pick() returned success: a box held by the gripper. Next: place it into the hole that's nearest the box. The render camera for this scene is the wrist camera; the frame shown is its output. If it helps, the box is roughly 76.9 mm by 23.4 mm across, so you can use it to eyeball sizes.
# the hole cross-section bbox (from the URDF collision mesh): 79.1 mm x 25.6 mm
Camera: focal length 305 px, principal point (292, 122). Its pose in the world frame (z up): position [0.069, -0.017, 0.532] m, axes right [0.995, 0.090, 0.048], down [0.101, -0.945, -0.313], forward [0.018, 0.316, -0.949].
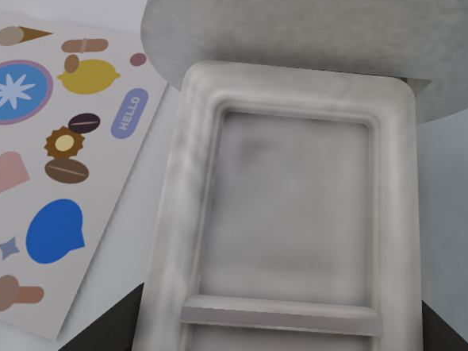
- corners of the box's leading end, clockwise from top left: (196, 56), (406, 76), (383, 99), (211, 83)
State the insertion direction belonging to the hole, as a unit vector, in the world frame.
[-0.02, 1.00, 0.00]
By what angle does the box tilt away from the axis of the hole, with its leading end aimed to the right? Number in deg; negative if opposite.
0
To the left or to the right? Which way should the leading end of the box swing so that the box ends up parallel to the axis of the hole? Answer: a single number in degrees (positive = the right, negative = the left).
0
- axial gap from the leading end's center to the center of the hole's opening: 4 mm
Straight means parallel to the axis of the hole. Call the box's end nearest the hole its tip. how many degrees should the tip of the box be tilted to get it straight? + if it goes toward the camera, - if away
-3°
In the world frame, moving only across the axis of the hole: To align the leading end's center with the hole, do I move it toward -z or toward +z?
-z
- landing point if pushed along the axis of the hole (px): (300, 70)
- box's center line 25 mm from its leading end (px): (294, 147)
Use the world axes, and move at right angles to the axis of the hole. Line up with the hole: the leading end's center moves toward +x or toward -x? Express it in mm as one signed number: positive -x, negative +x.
-10
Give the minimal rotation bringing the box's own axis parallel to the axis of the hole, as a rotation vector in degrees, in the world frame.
[-3, 0, 0]
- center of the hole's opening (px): (323, 85)
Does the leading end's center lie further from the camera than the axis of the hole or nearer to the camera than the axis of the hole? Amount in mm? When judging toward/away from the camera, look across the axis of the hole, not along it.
12 mm nearer
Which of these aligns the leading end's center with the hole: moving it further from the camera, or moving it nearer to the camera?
further
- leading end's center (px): (299, 80)
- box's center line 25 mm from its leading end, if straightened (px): (295, 146)
